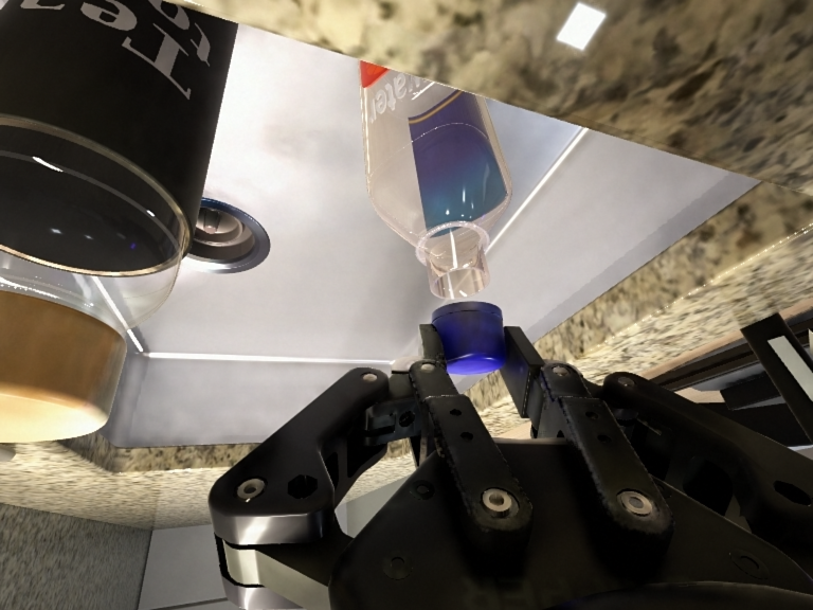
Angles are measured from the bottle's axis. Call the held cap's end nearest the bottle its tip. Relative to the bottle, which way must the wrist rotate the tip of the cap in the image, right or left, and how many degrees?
Left, 6.7 degrees
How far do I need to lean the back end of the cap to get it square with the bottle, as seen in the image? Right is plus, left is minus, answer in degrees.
6.7°
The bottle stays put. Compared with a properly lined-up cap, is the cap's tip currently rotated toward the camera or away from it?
The tip is rotated 5.1° toward the camera.
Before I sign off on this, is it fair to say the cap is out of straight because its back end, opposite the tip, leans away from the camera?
Yes
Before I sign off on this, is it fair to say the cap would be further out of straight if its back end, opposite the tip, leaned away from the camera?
Yes
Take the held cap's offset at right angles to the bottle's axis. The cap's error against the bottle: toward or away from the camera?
Away
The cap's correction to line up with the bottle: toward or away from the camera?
Toward
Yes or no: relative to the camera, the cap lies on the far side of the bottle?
Yes
